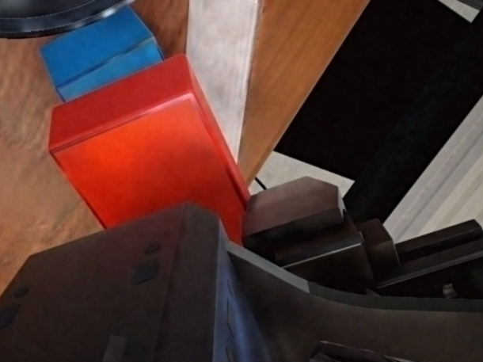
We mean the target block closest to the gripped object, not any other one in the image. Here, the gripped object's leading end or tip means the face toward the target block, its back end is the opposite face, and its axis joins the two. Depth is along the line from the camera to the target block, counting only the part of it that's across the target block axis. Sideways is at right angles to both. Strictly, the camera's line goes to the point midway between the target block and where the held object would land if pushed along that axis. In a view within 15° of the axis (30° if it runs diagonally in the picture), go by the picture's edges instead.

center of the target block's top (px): [149, 146]
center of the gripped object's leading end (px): [199, 224]
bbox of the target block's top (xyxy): [52, 33, 225, 236]
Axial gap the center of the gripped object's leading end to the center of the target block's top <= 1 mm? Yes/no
no
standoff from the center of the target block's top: 3.83 cm
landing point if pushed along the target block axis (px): [151, 143]
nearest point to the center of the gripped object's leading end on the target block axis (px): [196, 227]
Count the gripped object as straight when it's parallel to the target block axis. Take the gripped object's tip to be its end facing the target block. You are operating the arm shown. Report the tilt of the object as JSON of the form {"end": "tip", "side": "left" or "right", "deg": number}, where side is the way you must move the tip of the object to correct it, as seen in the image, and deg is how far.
{"end": "tip", "side": "left", "deg": 14}
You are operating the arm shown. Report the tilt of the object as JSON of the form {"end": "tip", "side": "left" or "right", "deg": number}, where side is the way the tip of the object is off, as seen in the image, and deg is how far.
{"end": "tip", "side": "right", "deg": 14}
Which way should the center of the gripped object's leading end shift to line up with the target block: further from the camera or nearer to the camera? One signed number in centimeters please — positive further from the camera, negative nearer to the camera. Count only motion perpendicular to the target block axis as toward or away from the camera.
0.03
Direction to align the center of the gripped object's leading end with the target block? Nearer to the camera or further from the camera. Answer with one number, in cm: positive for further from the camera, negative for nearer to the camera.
0.03
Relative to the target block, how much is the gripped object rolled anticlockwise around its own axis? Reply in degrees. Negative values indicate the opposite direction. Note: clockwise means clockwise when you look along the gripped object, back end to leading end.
2
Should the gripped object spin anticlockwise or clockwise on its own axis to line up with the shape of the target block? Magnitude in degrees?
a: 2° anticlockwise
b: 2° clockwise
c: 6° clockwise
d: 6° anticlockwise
b
